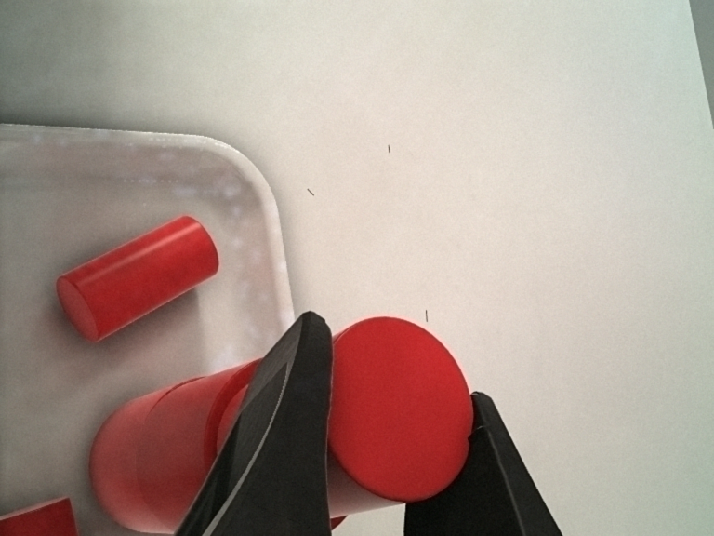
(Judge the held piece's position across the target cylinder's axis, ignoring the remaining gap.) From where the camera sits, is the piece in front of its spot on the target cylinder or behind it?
in front
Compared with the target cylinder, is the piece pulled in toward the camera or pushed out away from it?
Pulled in
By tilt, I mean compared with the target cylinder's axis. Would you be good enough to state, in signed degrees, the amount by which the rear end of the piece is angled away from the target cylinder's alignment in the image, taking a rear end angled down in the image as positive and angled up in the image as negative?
-5.8°
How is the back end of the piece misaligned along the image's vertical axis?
Tilted up
